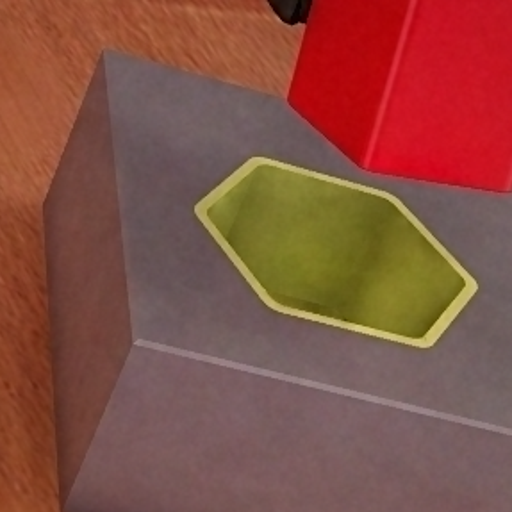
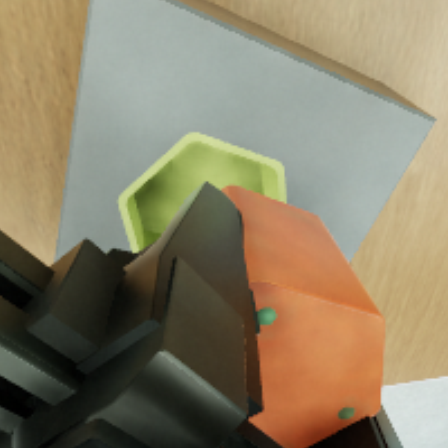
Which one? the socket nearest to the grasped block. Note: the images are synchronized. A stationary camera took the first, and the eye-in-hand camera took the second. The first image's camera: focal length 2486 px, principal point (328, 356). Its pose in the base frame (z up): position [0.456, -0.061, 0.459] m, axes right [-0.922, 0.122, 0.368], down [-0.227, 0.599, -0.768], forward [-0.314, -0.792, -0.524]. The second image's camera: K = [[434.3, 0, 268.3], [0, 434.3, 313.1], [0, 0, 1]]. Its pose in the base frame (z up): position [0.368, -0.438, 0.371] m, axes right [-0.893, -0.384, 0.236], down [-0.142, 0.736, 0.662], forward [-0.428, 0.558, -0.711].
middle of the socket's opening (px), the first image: (335, 248)
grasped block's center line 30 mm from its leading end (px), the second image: (259, 357)
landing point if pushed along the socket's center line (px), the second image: (224, 221)
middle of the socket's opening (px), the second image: (207, 223)

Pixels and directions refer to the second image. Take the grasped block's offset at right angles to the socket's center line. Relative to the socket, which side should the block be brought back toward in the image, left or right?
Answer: Left

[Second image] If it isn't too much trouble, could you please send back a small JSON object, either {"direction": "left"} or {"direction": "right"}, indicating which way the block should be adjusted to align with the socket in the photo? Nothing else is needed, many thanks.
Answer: {"direction": "left"}
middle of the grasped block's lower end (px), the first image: (417, 125)
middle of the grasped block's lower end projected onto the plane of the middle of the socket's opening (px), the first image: (359, 249)

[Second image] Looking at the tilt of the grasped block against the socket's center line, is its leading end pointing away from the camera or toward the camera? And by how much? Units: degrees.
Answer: away, 8°

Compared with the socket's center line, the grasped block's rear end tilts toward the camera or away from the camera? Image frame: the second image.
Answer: toward
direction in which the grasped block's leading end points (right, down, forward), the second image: [-0.16, -0.57, 0.80]

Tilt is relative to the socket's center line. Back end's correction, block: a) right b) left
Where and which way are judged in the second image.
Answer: a
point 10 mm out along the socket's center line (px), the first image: (358, 198)
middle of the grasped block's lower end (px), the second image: (241, 274)
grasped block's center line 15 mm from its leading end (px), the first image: (443, 38)
